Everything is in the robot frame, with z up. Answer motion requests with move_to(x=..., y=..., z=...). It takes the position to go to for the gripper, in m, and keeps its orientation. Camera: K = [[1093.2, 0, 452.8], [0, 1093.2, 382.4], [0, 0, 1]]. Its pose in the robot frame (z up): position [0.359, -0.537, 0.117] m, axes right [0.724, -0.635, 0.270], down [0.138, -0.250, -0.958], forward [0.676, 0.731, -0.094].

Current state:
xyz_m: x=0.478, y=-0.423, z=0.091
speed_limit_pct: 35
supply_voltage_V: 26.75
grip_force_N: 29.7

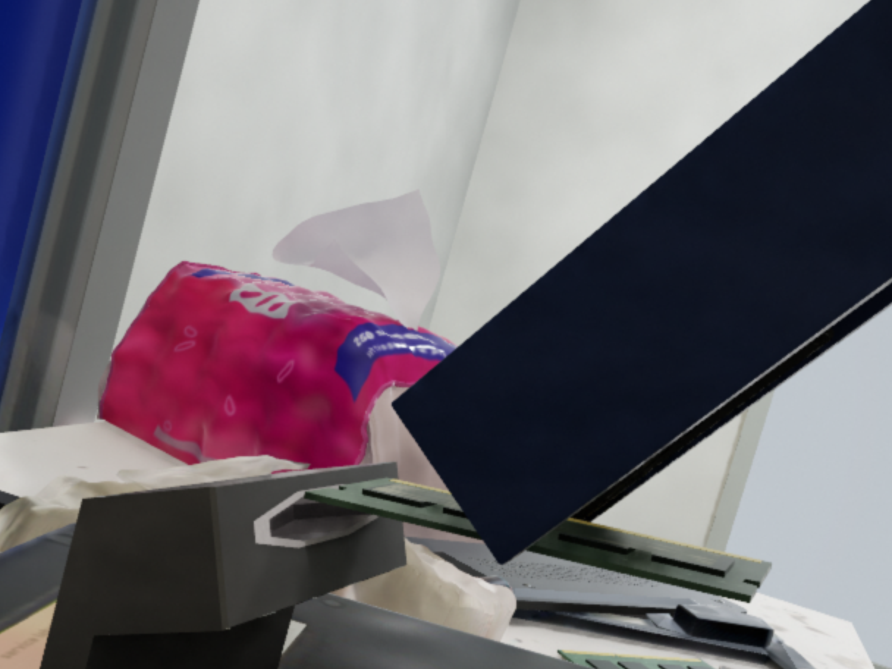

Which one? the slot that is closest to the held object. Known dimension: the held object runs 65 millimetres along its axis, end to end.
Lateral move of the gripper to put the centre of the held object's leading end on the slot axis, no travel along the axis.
move_to(x=0.473, y=-0.427, z=0.088)
